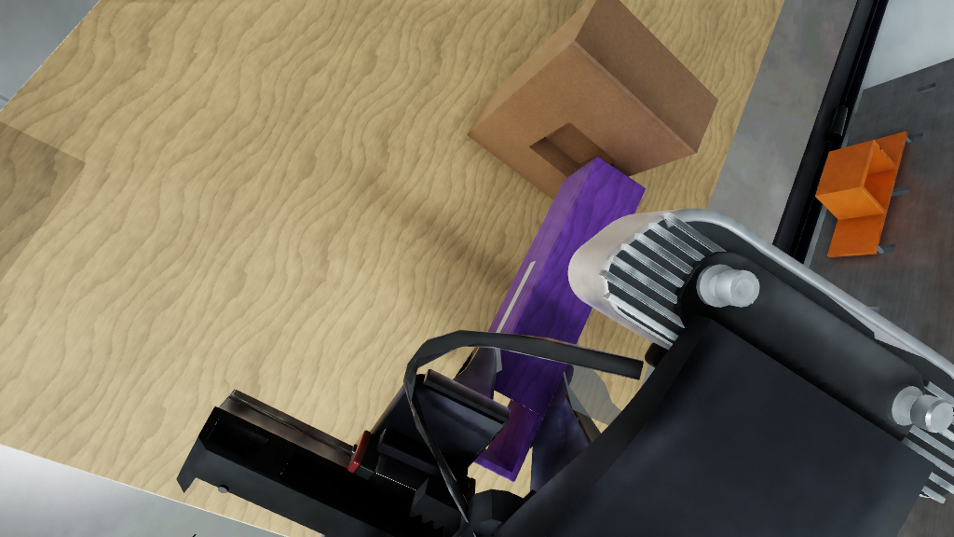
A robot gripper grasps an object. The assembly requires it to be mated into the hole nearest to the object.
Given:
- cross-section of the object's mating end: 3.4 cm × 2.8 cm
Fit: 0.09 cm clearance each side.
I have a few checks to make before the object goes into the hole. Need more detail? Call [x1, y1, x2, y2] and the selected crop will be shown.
[420, 120, 790, 490]
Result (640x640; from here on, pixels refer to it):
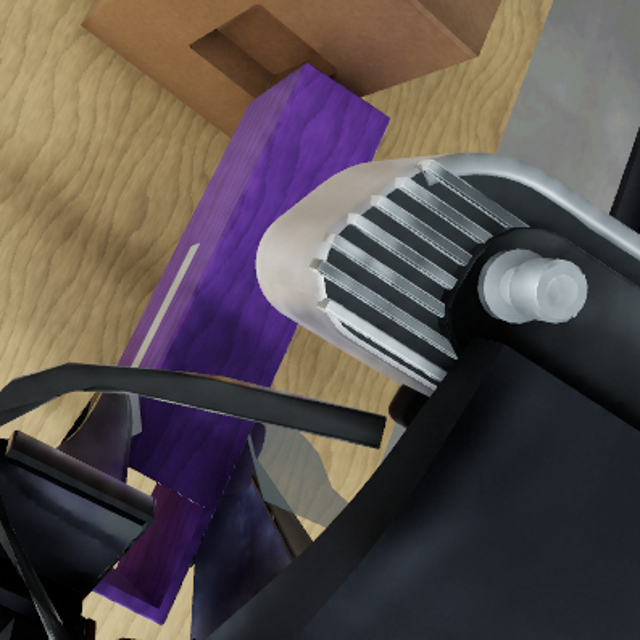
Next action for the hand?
Twist the object 9° clockwise, as seen from its rear end. Move the object 20.6 mm left and 3.9 mm towards the camera. Then slide it straight in.
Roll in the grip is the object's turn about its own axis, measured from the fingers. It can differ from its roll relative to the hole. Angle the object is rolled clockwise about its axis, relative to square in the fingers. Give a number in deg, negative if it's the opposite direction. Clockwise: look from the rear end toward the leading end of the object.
0
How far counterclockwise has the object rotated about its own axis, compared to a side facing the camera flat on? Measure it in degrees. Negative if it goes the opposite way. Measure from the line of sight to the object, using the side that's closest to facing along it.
-20
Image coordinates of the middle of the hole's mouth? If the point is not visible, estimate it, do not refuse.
(259, 57)
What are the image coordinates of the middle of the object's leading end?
(316, 109)
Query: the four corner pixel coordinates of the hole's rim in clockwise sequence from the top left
(187, 45), (258, 2), (339, 71), (260, 103)
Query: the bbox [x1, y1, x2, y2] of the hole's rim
[187, 2, 339, 103]
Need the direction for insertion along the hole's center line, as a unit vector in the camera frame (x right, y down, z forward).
[0.45, -0.86, 0.25]
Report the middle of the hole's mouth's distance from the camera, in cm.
23.0 cm
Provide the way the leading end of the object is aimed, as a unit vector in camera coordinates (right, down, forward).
[0.46, -0.86, 0.24]
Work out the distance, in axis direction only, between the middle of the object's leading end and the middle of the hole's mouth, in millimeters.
5.3
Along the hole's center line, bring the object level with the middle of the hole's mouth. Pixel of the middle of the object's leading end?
(323, 94)
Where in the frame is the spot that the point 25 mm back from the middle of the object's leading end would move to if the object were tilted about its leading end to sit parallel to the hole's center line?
(282, 182)
